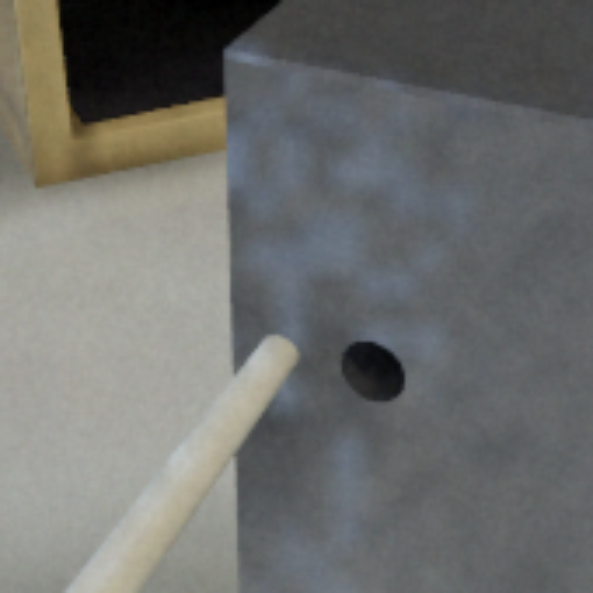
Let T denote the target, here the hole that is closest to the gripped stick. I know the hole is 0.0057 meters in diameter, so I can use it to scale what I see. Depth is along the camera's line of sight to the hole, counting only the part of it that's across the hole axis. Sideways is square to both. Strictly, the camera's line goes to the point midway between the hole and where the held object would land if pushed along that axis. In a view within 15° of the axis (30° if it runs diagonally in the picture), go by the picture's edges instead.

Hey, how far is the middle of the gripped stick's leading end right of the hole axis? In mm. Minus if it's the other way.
-6.8
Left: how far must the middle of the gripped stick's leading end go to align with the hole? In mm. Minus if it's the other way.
-6.8
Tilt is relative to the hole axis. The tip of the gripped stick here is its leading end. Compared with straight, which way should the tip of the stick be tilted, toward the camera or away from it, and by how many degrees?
Away from the camera, 14°
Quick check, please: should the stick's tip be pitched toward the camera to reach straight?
No
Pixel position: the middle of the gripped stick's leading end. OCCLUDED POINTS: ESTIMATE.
[283, 347]
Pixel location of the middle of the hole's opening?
[372, 371]
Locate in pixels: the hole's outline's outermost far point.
[354, 391]
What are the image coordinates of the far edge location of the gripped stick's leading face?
[275, 355]
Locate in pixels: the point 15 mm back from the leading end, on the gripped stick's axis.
[190, 474]
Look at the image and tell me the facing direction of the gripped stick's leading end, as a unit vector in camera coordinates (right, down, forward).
[0.52, -0.68, 0.51]
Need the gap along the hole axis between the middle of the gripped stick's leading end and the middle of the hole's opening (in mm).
2.9
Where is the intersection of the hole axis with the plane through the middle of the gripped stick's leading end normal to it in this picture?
[357, 389]
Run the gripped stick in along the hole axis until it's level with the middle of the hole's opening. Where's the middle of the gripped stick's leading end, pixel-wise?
[299, 330]
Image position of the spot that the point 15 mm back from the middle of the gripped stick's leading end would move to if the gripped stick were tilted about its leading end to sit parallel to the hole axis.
[195, 441]
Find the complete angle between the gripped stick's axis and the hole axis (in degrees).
15
